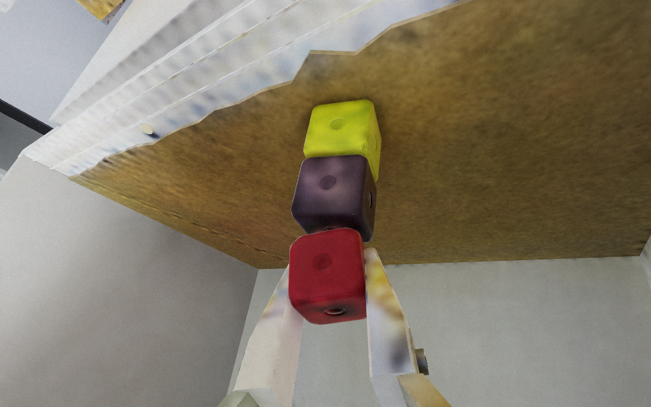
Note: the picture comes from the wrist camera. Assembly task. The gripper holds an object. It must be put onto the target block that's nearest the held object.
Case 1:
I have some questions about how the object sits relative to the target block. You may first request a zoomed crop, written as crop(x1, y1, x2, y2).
crop(260, 190, 400, 330)
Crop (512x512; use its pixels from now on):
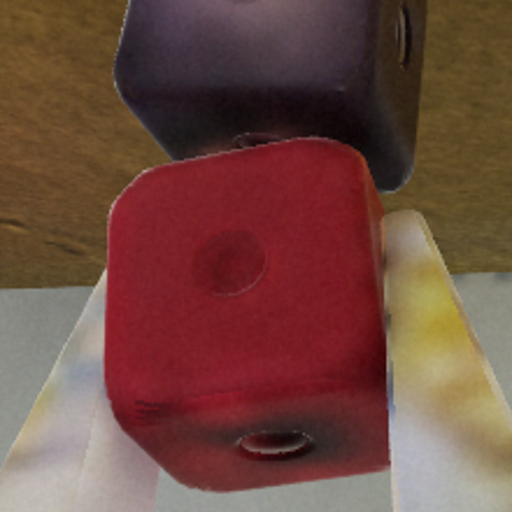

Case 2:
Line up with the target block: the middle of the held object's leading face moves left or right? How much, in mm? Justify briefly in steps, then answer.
Leading end at [260, 207], target block at [267, 151]
Gap along the axis ≈ 7.5 mm
Pushed straight on, it lands at [267, 156]
Its miss has a component of 1.0 px right
Scale that way ≈ 7.18 px/mm
Offset = 1.0 / 7.18 = 0.1 mm
Final answer: 0.1 mm left

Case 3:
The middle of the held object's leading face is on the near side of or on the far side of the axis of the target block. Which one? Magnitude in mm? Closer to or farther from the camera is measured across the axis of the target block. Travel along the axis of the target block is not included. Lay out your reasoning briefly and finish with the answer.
Leading end at [260, 207], target block at [267, 151]
Gap along the axis ≈ 7.5 mm
Pushed straight on, it lands at [267, 156]
Its miss has a component of 5.5 px to the far side
Scale that way ≈ 2.82 px/mm
Offset = 5.5 / 2.82 = 2.0 mm
Final answer: 2.0 mm to the far side

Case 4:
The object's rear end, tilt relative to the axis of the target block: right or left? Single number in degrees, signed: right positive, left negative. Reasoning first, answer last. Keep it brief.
Leading end at [260, 207]
30 mm back along its center line: [273, 421]
If it were straight, that would be at [230, 432]
The difference has a component of 40.5 px right
At about 8.15 px/mm, that's 40.5 / 8.15 = 5.0 mm
Its rear end leans asin(5.0 / 30) = 10° that way, so its leading end points left
Final answer: +10

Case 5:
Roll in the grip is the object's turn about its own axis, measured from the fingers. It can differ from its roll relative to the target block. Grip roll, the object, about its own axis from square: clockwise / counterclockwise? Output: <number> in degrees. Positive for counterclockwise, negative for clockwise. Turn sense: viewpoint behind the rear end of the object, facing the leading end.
-1

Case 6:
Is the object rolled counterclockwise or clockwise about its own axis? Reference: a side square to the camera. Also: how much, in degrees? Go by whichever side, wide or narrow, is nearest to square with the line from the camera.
14 degrees counterclockwise

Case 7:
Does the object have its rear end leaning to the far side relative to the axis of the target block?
No

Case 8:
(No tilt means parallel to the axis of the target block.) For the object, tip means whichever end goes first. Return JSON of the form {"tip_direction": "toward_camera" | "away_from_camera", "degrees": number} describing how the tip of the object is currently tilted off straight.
{"tip_direction": "away_from_camera", "degrees": 11}
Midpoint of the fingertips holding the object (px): [273, 279]
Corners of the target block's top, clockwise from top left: [110, 97], [360, 93], [409, 199], [194, 196]
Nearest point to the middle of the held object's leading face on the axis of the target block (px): [260, 201]
